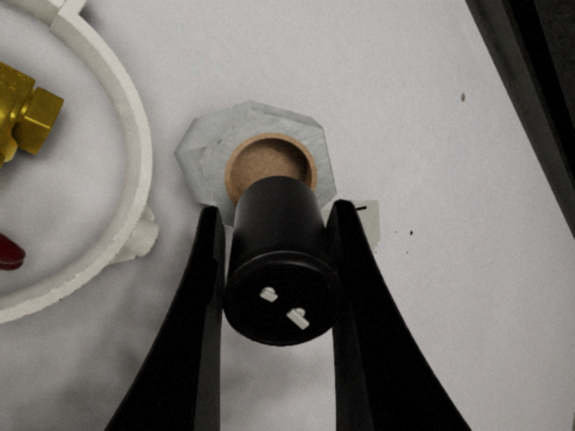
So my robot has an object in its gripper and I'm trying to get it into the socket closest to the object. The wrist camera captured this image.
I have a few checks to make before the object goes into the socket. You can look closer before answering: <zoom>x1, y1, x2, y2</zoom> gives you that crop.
<zoom>140, 110, 390, 360</zoom>
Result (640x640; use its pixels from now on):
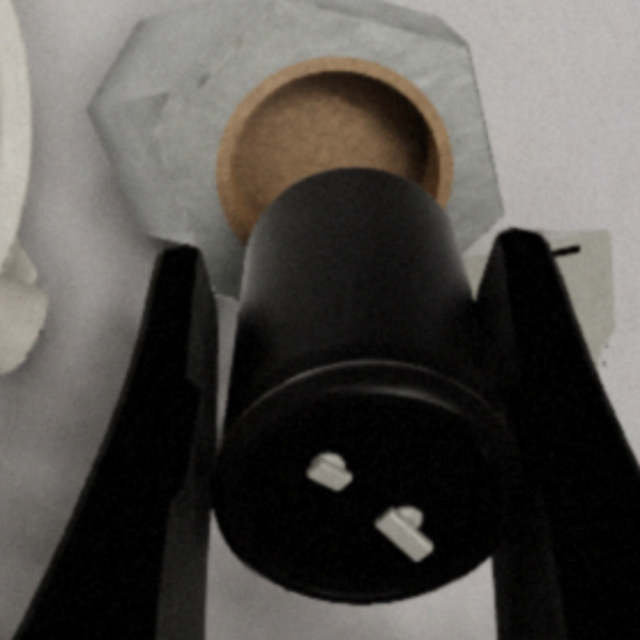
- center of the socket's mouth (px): [336, 176]
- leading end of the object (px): [353, 259]
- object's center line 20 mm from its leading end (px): [358, 349]
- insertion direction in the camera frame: [-0.10, -0.40, 0.91]
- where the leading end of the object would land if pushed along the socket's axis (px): [343, 210]

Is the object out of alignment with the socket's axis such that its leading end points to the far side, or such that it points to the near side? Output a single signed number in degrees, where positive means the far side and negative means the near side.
-7

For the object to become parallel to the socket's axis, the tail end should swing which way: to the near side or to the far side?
near side

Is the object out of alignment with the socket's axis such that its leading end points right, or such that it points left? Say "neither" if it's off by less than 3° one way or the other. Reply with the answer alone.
right

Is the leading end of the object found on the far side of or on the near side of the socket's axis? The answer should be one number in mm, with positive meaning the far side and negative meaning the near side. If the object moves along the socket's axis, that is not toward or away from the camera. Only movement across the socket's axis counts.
+5.5

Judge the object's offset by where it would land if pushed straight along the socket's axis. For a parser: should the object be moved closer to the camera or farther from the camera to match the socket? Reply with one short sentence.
It should be moved closer to the camera.
